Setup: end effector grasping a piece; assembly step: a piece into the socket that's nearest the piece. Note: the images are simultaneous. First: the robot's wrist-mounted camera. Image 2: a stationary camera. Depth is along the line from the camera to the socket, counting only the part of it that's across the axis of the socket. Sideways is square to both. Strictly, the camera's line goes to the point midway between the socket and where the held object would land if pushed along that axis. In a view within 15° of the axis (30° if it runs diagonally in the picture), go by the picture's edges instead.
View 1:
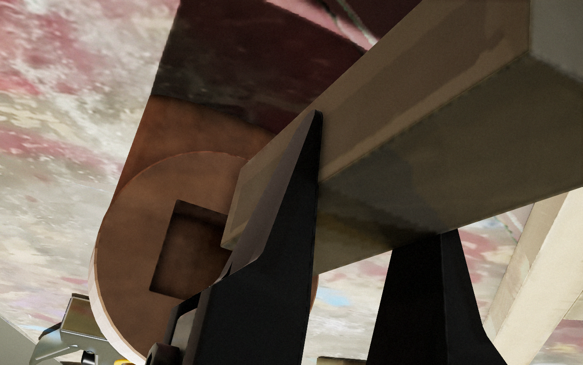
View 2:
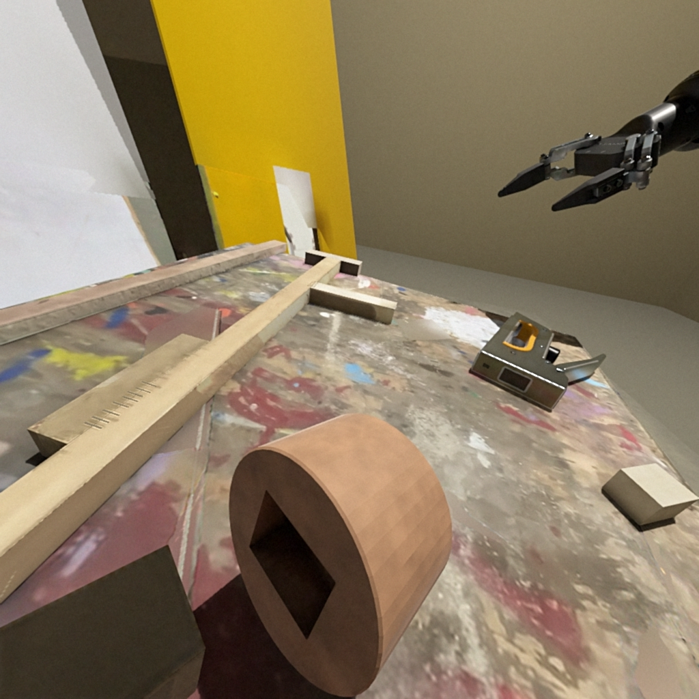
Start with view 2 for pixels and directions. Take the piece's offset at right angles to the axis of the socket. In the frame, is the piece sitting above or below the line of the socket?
Above
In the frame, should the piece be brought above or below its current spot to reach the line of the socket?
Below
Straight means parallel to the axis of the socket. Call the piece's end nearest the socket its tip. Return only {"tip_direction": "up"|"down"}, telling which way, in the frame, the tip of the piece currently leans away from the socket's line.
{"tip_direction": "down"}
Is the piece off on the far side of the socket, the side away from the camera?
Yes
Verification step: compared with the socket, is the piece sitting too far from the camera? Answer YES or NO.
YES
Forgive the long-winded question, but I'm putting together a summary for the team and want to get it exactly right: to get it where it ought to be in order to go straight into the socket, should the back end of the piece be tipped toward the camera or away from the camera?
Toward
